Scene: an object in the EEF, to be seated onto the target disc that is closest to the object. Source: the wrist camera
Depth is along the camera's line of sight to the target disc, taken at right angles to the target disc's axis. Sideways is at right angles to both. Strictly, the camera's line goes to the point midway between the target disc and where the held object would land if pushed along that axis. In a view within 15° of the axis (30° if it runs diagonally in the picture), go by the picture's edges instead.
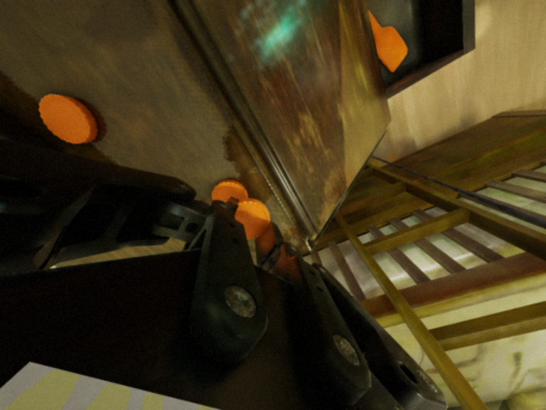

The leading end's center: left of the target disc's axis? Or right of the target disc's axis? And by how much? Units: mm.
right, 20.7 mm

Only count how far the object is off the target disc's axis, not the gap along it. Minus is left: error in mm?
20.7 mm

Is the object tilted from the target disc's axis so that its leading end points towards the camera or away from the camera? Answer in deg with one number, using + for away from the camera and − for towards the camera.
5

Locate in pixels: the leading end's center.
(249, 217)

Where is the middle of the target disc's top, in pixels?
(229, 198)

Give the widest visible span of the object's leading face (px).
41 px

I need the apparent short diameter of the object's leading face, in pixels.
36 px

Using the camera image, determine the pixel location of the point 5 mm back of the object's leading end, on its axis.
(248, 219)

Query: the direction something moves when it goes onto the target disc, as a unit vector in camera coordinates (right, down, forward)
[-0.03, -0.44, 0.90]

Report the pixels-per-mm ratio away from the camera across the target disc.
1.0

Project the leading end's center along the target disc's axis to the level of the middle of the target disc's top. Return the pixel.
(252, 203)
